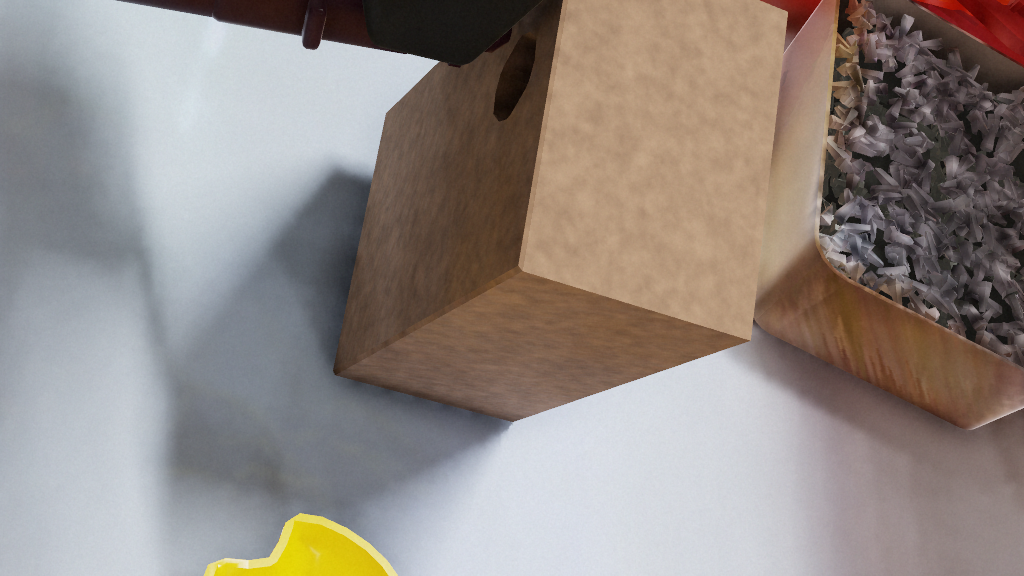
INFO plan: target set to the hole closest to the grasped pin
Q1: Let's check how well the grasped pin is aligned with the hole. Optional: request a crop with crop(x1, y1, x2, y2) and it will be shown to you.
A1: crop(260, 0, 640, 380)
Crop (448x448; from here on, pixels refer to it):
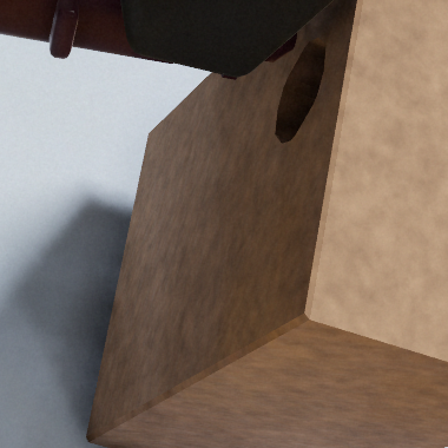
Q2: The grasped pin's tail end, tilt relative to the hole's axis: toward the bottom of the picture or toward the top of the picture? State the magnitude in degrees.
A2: Down, 9.5°
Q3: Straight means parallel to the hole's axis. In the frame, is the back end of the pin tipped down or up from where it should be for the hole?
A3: down
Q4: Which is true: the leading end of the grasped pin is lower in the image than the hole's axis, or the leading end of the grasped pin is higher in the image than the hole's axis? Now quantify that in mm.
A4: Higher, 5.2 mm
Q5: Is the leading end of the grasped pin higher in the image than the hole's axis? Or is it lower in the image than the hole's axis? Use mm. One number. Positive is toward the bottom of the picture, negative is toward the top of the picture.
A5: -5.2
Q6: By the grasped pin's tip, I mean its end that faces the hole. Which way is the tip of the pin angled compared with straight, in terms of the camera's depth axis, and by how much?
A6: Toward the camera, 3.7°
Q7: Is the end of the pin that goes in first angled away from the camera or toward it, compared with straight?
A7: toward
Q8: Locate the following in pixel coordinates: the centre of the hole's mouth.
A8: (300, 90)
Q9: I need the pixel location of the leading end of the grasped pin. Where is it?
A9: (294, 40)
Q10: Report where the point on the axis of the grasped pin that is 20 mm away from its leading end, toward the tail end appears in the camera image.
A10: (124, 9)
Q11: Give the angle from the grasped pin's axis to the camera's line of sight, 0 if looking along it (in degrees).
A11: 76.3°
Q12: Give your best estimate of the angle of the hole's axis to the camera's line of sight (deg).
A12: 71.8°
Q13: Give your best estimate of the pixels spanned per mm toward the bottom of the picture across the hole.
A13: 8.7
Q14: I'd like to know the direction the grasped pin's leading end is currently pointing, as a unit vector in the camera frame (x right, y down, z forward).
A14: [0.96, 0.13, 0.26]
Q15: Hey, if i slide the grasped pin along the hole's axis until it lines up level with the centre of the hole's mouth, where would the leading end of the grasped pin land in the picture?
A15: (313, 47)
